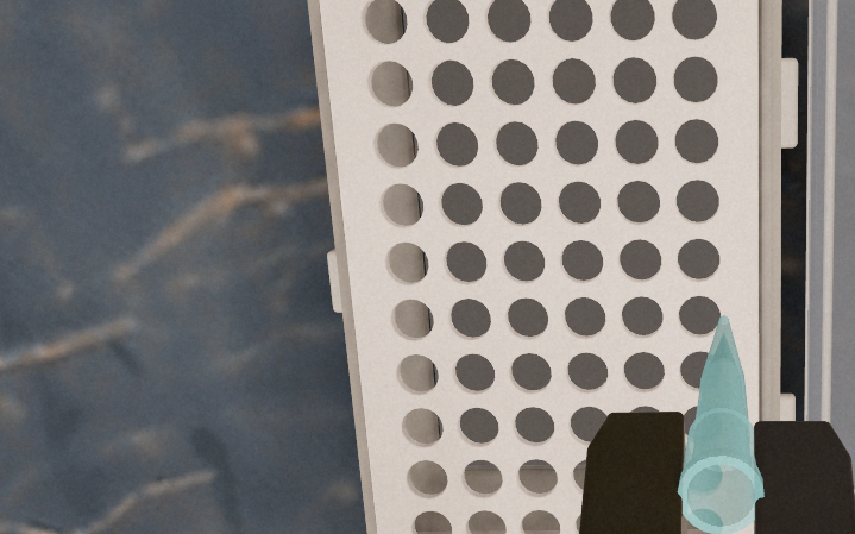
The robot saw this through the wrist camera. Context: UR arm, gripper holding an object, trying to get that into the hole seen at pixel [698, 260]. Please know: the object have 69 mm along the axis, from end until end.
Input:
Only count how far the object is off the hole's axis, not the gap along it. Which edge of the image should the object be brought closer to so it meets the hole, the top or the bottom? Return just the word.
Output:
top
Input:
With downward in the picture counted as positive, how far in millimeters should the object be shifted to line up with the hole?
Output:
-6.2 mm
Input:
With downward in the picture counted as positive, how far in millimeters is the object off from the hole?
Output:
+6.2 mm
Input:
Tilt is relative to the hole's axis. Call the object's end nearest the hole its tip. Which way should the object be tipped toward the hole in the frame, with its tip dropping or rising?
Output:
dropping
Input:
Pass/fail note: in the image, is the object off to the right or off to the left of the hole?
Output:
Off to the right
